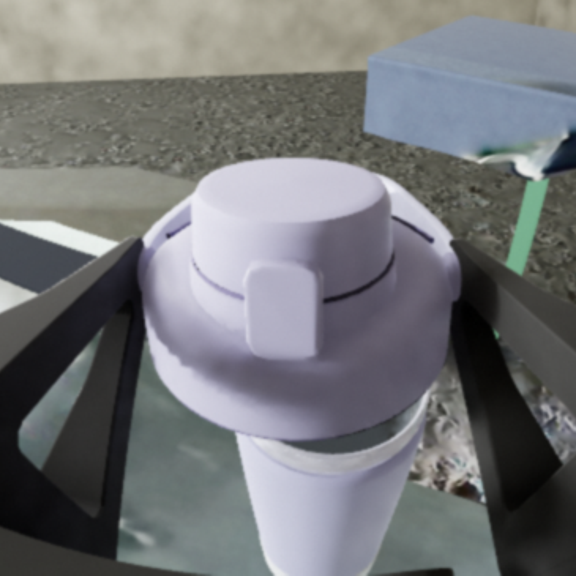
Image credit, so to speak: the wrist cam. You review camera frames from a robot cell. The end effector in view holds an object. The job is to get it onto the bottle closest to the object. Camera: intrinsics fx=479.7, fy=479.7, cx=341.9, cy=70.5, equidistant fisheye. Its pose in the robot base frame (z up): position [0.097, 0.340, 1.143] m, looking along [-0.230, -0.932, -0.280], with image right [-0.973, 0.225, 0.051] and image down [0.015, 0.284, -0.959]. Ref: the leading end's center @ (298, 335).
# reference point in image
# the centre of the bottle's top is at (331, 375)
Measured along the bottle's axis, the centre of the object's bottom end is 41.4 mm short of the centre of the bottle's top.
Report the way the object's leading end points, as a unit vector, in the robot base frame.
[0.00, 0.18, -0.98]
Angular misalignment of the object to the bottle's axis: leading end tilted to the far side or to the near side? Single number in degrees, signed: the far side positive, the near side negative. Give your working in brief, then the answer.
If it were straight, the object would be seen about 42° from end-on
It's seen about 52° from end-on
Its upper end leans 52 - 42 = 10° to the far side, so its leading end points to the near side
Answer: -10
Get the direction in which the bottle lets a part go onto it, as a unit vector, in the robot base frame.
[0.00, 0.00, -1.00]
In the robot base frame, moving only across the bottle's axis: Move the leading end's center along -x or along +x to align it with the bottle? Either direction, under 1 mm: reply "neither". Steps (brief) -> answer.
Move right ≈ 9.4 mm, along [-0.98, 0.21, 0.00]
Move to the far side ≈ 19.4 mm, along [-0.21, -0.98, 0.00]
x: 9.4 × -0.98 + 19.4 × -0.21 = -13.3 mm
Answer: -x
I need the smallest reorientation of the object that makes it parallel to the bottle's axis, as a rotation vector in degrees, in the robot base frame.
[-10, 0, 0]
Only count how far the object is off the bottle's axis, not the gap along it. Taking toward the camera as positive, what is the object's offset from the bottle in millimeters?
19.4 mm
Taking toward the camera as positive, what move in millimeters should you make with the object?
-19.4 mm
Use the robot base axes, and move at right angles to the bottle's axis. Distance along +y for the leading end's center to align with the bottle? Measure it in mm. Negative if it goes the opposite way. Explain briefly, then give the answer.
Move right ≈ 9.4 mm, along [-0.98, 0.21, 0.00]
Move to the far side ≈ 19.4 mm, along [-0.21, -0.98, 0.00]
y: 9.4 × 0.21 + 19.4 × -0.98 = -17.0 mm
Answer: -17.0
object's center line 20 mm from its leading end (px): (296, 266)
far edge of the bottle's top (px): (331, 308)
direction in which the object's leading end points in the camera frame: [-0.01, 0.99, 0.11]
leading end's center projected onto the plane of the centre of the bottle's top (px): (299, 422)
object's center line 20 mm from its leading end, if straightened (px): (298, 275)
